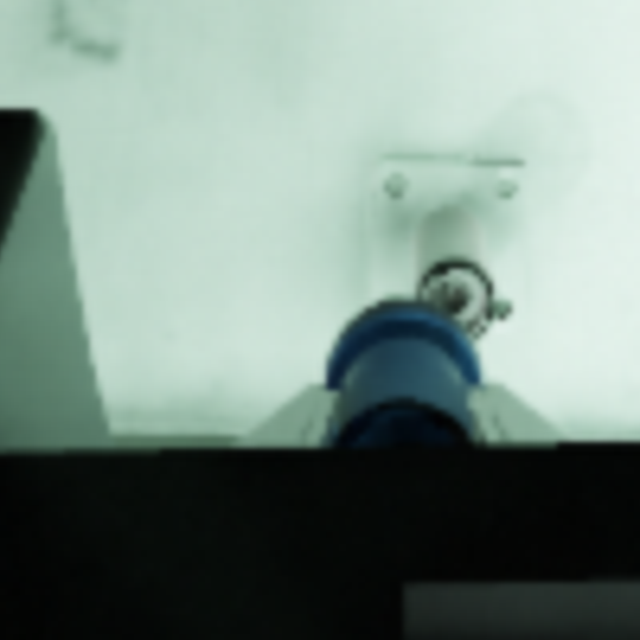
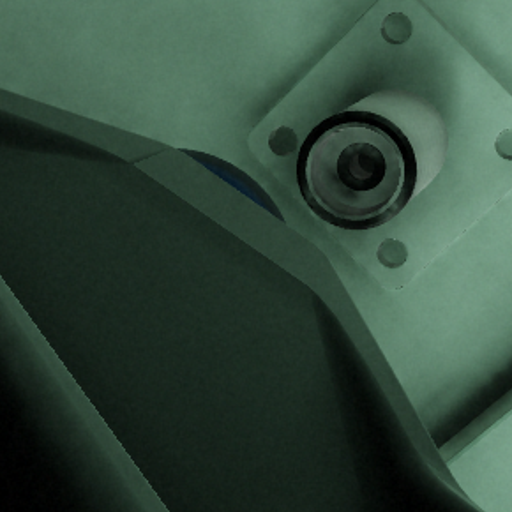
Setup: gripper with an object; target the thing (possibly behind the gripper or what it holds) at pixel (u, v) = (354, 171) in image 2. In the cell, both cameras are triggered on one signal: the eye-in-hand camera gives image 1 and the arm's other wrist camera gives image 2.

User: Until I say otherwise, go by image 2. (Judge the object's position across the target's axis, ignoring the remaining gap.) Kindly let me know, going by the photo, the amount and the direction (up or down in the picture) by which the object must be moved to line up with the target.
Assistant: Up, 2.6 mm
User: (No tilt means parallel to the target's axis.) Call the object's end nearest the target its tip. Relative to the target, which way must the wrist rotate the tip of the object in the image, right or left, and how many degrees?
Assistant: Right, 3 degrees
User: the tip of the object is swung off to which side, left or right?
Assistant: left
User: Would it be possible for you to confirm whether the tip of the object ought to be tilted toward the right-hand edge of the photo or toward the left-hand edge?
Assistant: It ought to be tilted toward the right-hand edge.
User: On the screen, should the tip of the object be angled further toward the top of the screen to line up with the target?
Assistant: No
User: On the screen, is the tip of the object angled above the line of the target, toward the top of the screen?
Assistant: Yes
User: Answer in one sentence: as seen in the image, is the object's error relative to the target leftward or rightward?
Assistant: Its error is leftward.
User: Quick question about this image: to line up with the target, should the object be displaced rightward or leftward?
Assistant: It should be displaced rightward.
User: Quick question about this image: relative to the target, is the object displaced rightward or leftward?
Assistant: It's displaced leftward.
